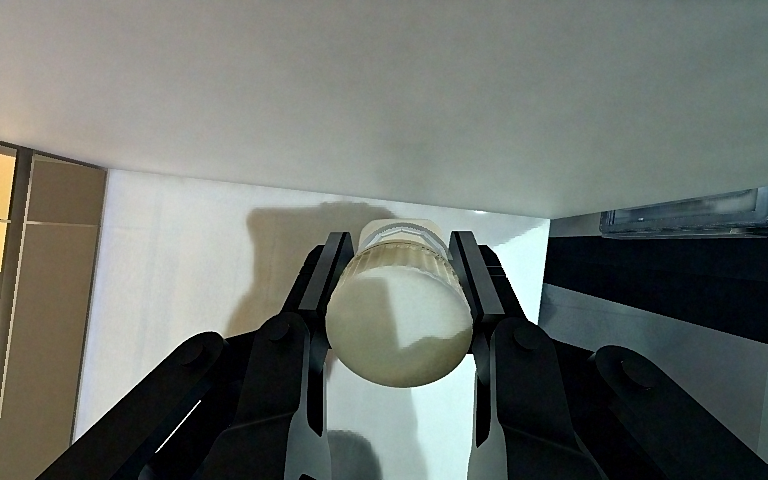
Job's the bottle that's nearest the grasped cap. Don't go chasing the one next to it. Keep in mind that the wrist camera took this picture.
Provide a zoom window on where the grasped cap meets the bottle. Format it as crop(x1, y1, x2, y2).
crop(280, 170, 540, 430)
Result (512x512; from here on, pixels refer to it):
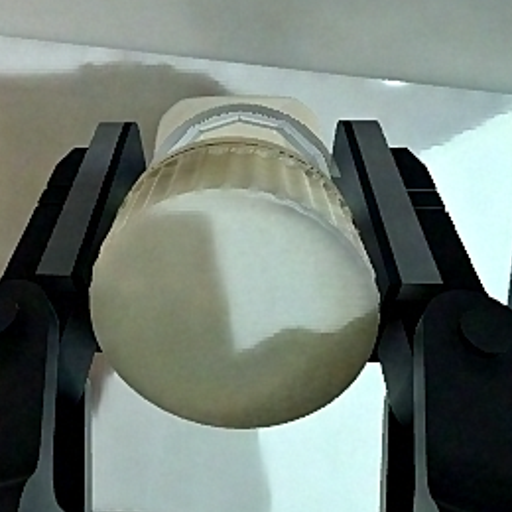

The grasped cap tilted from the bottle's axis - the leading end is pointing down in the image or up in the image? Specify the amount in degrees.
18° up

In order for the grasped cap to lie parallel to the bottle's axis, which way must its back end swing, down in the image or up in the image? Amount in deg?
18° up

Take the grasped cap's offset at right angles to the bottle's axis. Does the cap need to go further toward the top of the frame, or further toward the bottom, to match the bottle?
Further toward the top

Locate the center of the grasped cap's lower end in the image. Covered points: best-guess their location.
[234, 247]

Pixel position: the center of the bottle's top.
[242, 204]

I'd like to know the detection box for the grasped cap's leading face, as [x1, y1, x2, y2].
[119, 135, 354, 343]

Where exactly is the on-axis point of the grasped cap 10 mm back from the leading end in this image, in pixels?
[232, 282]

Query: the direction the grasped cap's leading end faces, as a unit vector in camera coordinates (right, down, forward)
[0.09, -0.30, 0.95]

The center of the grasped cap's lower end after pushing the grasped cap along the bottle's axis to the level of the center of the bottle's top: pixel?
[234, 238]

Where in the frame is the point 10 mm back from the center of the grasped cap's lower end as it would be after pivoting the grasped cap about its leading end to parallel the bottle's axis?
[234, 262]

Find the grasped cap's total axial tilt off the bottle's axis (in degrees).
18
